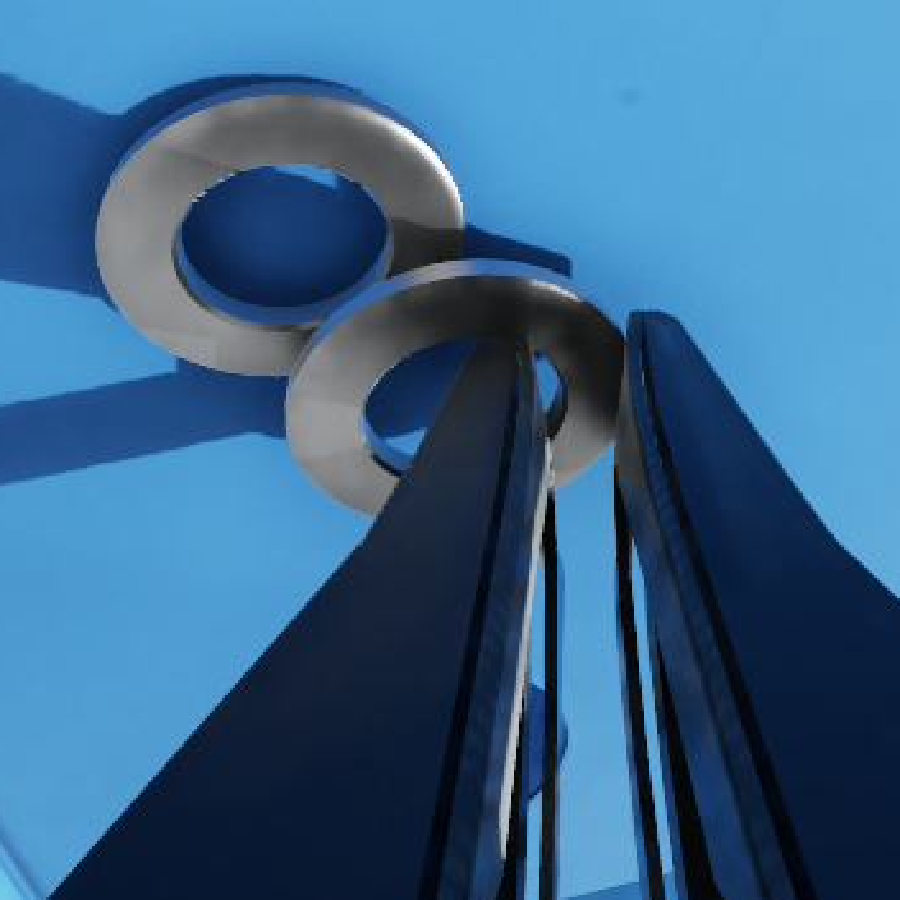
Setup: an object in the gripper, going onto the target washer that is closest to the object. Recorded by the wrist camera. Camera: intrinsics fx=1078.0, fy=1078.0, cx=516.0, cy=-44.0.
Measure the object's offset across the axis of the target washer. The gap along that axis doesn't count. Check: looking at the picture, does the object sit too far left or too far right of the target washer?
Too far right

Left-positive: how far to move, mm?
14 mm

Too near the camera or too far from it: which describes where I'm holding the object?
Too far from it.

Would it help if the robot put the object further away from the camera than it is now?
No
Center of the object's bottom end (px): (461, 388)
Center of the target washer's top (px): (285, 251)
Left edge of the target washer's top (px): (94, 268)
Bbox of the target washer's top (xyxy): [92, 99, 465, 383]
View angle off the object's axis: 49 degrees
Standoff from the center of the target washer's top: 4 mm
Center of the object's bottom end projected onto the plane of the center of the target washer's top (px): (456, 356)
